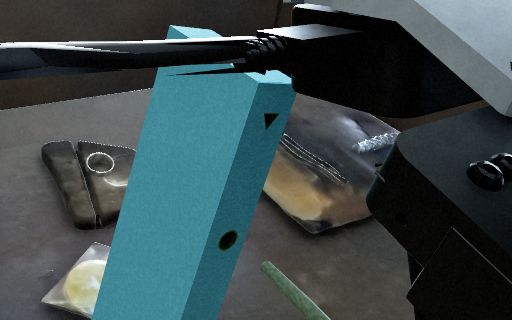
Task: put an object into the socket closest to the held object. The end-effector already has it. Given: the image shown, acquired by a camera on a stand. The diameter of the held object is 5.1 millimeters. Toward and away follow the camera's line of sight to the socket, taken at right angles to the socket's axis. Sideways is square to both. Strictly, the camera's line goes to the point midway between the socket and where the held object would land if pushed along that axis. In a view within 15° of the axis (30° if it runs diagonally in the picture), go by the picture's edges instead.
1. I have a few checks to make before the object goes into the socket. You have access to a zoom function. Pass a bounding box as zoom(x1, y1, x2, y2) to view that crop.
zoom(180, 180, 320, 320)
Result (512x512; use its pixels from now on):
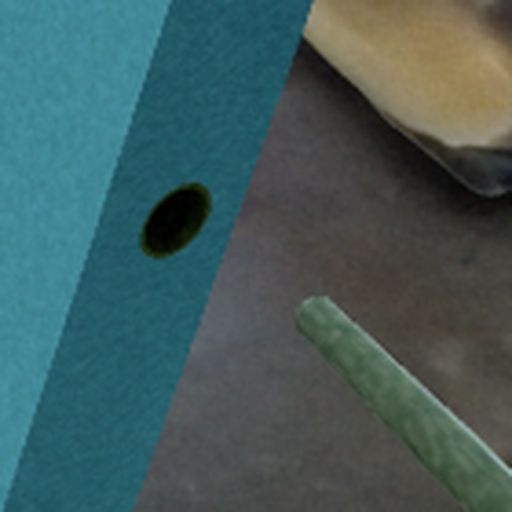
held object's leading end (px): (305,307)
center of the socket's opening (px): (176,221)

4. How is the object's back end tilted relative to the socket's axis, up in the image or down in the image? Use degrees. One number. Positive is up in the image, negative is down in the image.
-3

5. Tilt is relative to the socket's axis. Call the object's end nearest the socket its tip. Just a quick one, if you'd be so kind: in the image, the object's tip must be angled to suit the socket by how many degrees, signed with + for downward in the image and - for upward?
+3°
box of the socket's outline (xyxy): [145, 187, 206, 254]
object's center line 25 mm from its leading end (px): (483,485)
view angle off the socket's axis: 55°
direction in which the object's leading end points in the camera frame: [-0.61, -0.52, 0.60]
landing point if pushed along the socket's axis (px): (191,204)
